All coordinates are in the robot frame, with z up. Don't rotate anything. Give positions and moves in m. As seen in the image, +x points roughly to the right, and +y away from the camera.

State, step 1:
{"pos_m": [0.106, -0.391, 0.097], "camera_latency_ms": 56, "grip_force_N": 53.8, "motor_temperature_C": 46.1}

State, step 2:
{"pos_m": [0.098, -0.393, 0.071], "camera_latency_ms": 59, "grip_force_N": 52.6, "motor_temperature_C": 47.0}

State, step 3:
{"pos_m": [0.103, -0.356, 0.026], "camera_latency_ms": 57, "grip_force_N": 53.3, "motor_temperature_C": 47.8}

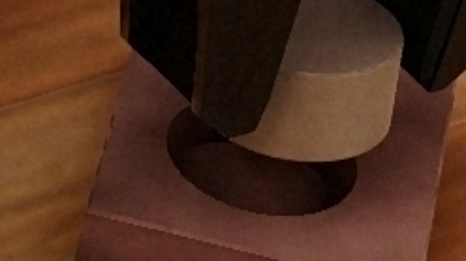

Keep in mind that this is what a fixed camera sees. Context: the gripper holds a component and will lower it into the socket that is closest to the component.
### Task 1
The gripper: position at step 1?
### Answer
[0.106, -0.391, 0.097]

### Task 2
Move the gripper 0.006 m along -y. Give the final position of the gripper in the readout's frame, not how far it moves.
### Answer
[0.103, -0.362, 0.026]

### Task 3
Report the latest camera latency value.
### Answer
57 ms

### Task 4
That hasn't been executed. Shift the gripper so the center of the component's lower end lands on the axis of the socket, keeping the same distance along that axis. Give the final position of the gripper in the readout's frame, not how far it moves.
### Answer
[0.100, -0.356, 0.026]
